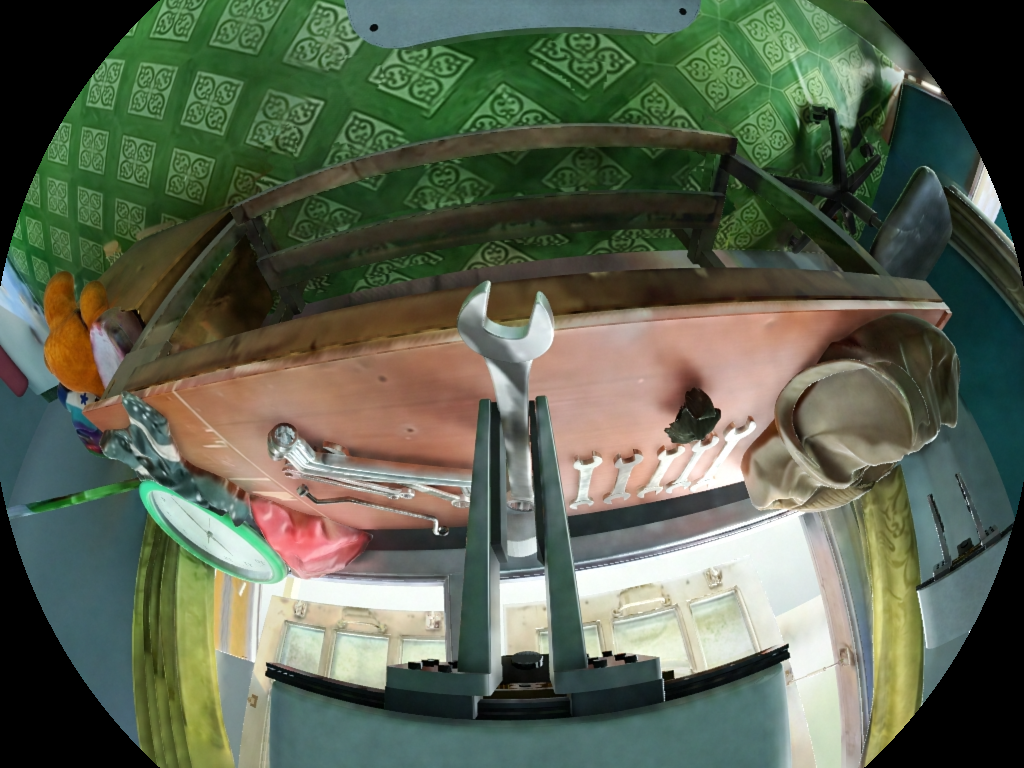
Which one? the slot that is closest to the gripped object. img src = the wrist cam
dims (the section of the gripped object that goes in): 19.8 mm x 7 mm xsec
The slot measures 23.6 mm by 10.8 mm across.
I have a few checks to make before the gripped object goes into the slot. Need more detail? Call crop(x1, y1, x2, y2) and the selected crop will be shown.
crop(470, 440, 570, 540)
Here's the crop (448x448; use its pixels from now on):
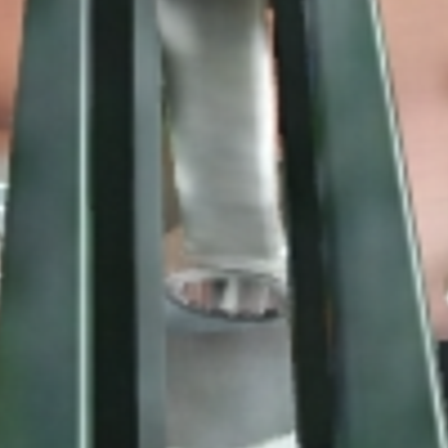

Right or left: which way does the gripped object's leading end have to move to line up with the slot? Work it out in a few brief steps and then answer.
Leading end at [237, 298], slot at [207, 294]
Gap along the axis ≈ 4.5 mm
Pushed straight in, it lands at [238, 309]
Its miss has a component of 29.8 px right
Scale that way ≈ 7.47 px/mm
Offset = 29.8 / 7.47 = 4.0 mm
Answer: left

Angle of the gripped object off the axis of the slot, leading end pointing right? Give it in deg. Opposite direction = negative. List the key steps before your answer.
Leading end at [237, 298]
50 mm back along its center line: [222, 137]
If it were straight, that would be at [227, 141]
The difference has a component of 4.0 px left
At about 9.63 px/mm, that's 4.0 / 9.63 = 0.4 mm
Its tail end leans asin(0.4 / 50) = 0° that way
Answer: 0

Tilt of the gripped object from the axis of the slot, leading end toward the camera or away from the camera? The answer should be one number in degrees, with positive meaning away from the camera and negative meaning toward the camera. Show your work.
Leading end at [237, 298]
50 mm back along its center line: [222, 137]
If it were straight, that would be at [227, 141]
The difference has a component of 4.6 px away from the camera
At about 8.65 px/mm, that's 4.6 / 8.65 = 0.5 mm
Its tail end leans asin(0.5 / 50) = 1° that way, so its leading end points toward the camera
Answer: -1

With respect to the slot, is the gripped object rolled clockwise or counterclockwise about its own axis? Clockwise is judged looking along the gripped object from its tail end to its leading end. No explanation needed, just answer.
clockwise

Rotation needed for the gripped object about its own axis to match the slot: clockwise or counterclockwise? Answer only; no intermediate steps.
counterclockwise

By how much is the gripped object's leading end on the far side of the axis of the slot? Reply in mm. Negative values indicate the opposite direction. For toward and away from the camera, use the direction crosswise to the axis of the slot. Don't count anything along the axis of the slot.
-2.6

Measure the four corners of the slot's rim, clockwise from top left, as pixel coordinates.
[117, 266], [289, 248], [299, 322], [122, 340]

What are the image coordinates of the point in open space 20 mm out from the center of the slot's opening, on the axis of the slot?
[200, 241]

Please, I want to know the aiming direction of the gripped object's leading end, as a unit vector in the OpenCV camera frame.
[0.06, 0.63, 0.77]

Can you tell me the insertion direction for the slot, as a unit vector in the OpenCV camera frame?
[0.05, 0.63, 0.78]
